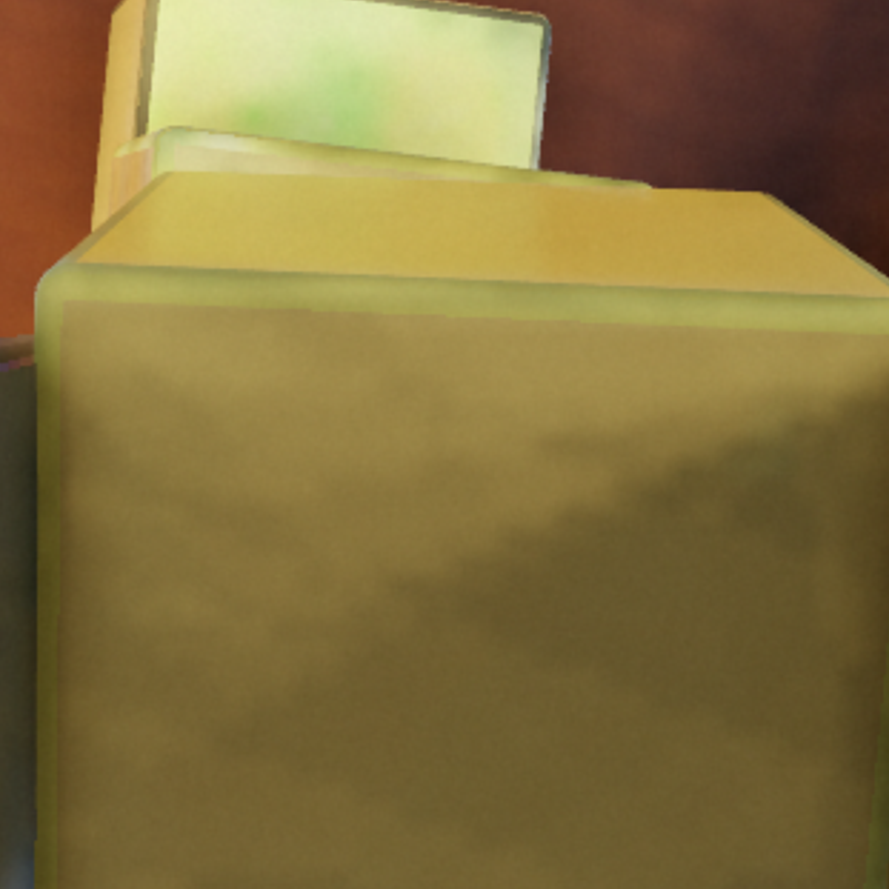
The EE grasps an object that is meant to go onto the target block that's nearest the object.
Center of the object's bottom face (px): (455, 474)
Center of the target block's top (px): (393, 432)
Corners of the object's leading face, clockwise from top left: (150, 160), (789, 191), (740, 770), (136, 745)
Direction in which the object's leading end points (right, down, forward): [-0.01, -0.18, 0.98]
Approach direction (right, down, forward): [-0.25, -0.05, 0.97]

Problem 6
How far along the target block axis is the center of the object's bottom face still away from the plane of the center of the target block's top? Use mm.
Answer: Hard to tell when looking along the axis: about 7 to 19 mm. A look from the side would help.
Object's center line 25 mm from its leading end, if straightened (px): (637, 568)
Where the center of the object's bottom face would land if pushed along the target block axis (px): (388, 440)

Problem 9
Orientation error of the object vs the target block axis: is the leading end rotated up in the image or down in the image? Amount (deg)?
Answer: Up, 8°

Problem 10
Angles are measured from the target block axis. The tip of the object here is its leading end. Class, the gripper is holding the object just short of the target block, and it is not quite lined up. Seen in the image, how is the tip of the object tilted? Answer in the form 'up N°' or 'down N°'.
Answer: up 8°

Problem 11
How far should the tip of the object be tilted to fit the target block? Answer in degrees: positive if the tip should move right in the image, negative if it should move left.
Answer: -14°

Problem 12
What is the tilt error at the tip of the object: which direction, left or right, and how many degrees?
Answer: Right, 14°

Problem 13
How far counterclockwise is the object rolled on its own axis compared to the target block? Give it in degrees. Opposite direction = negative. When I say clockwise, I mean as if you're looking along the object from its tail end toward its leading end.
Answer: 4

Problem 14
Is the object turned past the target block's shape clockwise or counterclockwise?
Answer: counterclockwise

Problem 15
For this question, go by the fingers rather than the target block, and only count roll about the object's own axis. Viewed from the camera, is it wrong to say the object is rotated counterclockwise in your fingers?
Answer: Yes

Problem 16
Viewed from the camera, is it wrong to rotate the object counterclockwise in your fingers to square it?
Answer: No

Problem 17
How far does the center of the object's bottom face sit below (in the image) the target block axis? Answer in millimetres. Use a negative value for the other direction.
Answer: 0.4
